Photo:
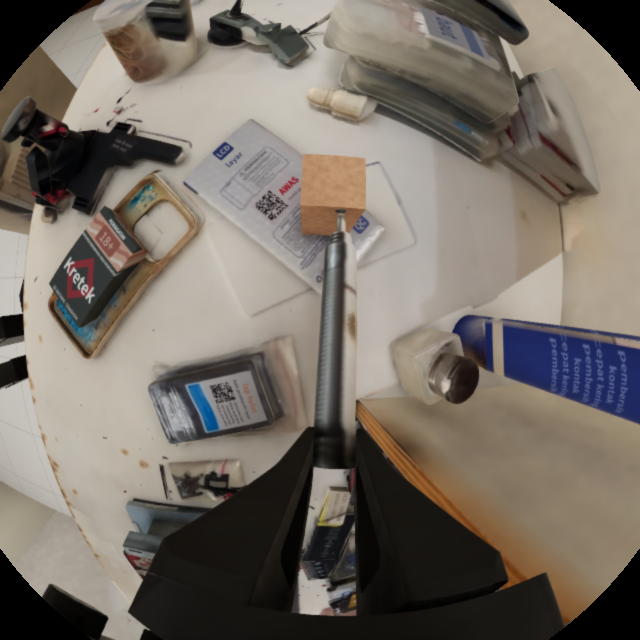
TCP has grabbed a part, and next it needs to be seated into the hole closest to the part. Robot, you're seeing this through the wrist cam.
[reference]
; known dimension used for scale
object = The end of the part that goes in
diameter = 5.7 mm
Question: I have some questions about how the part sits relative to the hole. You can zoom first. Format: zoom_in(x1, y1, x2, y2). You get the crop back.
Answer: zoom_in(290, 180, 390, 280)
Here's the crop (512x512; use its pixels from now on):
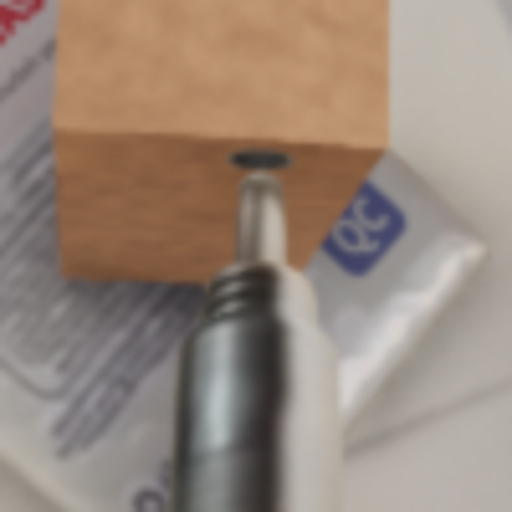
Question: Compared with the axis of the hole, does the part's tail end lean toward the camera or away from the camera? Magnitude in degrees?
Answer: Toward, 28.4°
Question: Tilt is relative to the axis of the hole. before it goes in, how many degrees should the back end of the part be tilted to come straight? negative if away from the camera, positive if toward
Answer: -28.4°
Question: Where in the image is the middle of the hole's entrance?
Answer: [260, 160]
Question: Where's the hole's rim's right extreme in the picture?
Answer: [289, 161]
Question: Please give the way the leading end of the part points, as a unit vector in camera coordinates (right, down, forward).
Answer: [0.06, -0.91, 0.40]
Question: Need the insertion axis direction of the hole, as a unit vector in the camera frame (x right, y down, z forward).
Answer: [0.03, -1.00, -0.08]
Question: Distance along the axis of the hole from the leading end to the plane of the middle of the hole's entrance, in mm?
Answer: 4.6 mm
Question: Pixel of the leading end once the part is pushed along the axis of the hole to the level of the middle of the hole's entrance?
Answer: [262, 151]
